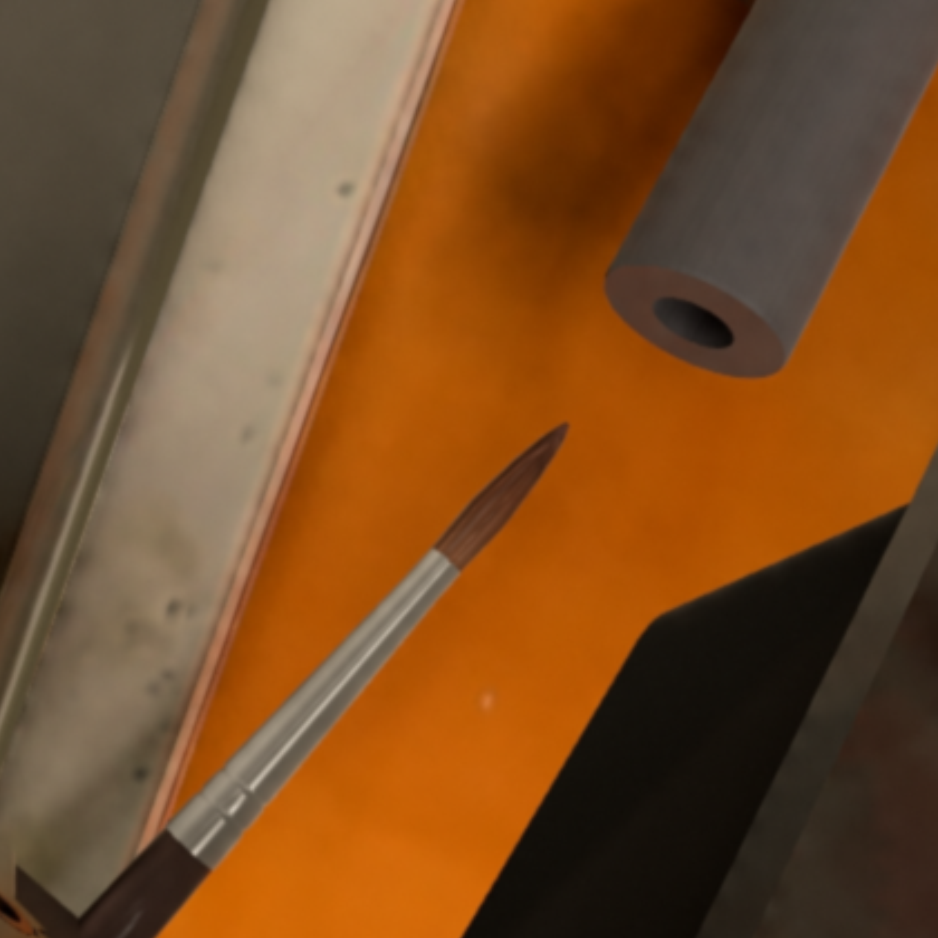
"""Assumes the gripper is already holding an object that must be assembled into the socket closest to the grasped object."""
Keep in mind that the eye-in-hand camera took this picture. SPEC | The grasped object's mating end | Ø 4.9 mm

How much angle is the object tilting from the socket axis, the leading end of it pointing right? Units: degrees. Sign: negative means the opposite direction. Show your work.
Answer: Leading end at (567, 424)
50 mm back along its center line: (225, 807)
If it were straight, that would be at (321, 877)
The difference has a component of 119.2 px left
At about 10.77 px/mm, that's 119.2 / 10.77 = 11.1 mm
Its rear end leans asin(11.1 / 50) = 13° that way, so its leading end points right
Answer: 13
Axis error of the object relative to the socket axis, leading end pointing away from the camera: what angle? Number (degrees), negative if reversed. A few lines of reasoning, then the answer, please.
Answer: If it were straight, the object would be seen about 71° from end-on
It's seen about 74° from end-on
Its rear end leans 74 - 71 = 3° away from the camera, so its leading end points towards the camera
Answer: -3
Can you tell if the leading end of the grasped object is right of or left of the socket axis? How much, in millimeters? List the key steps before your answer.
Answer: Leading end at (567, 424), socket at (692, 323)
Gap along the axis ≈ 16.1 mm
Pushed straight in, it lands at (638, 293)
Its miss has a component of 62.0 px left
Scale that way ≈ 9.87 px/mm
Offset = 62.0 / 9.87 = 6.3 mm
Answer: Left, 6.3 mm
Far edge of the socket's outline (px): (683, 338)
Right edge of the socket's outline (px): (732, 343)
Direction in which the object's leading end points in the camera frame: [0.67, -0.72, 0.18]
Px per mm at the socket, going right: 9.9
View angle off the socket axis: 66 degrees
